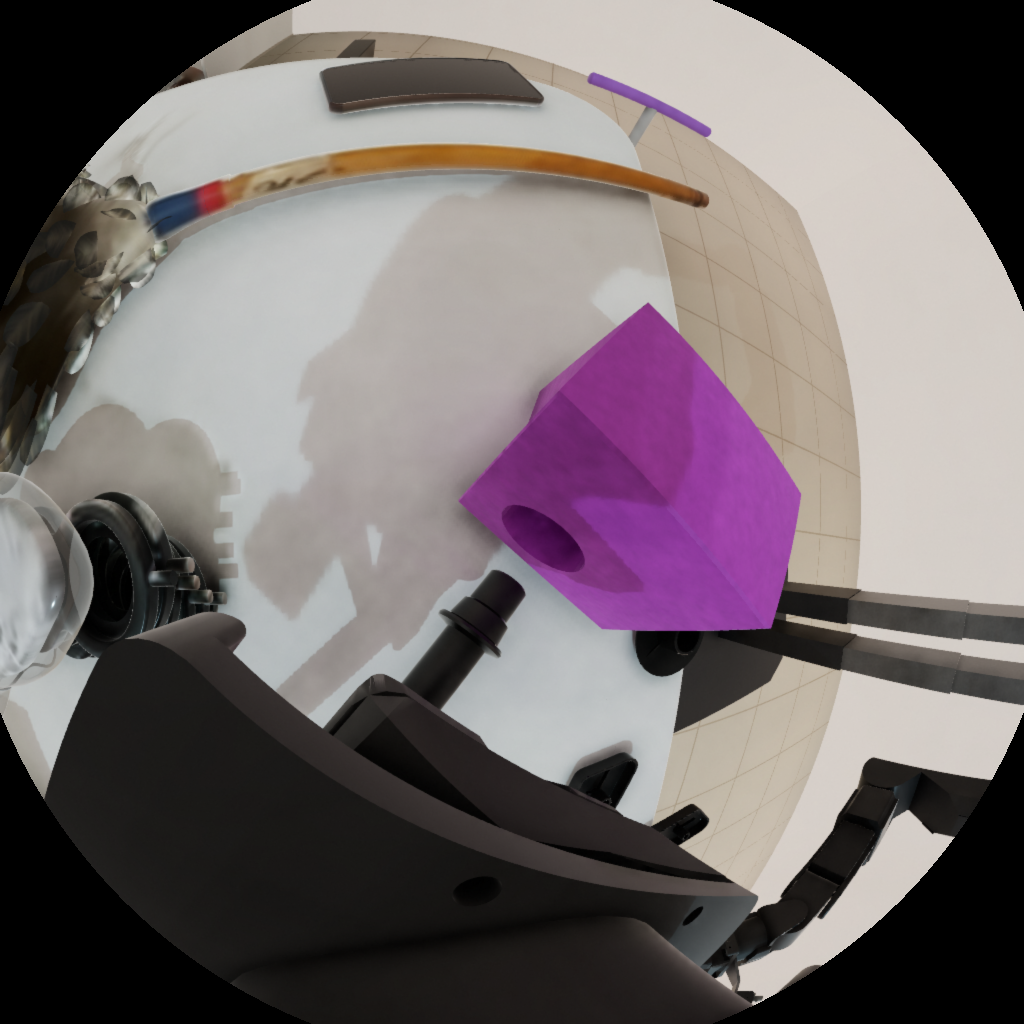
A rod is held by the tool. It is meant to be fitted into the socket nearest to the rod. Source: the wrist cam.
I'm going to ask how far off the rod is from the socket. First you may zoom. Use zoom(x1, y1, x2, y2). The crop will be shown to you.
zoom(410, 430, 720, 740)
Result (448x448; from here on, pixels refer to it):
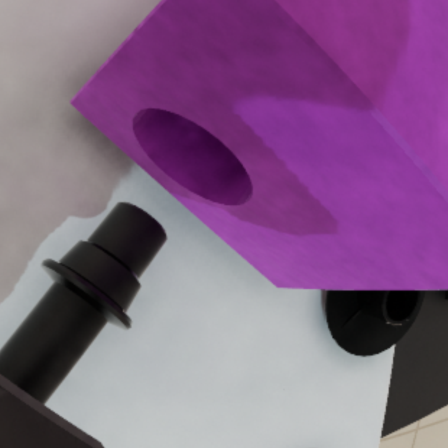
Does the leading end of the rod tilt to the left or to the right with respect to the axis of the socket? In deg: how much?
0°
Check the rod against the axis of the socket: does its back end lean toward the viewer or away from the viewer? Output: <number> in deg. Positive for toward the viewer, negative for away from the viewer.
0
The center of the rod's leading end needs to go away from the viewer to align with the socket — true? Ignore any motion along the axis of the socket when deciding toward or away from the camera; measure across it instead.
no
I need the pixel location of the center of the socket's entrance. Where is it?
(190, 159)
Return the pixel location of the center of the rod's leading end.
(142, 220)
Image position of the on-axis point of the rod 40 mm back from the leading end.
(40, 354)
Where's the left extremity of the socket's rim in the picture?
(133, 117)
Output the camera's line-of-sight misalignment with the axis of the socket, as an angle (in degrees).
66°
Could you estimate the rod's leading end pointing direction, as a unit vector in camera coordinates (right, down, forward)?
[0.57, -0.70, 0.42]
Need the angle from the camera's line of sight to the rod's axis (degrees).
74°
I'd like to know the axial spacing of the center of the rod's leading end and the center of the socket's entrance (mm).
12.5 mm
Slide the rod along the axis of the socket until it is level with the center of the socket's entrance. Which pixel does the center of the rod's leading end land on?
(171, 181)
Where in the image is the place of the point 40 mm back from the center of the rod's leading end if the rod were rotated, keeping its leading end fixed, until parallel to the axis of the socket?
(39, 353)
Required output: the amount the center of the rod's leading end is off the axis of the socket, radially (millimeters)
17.0 mm
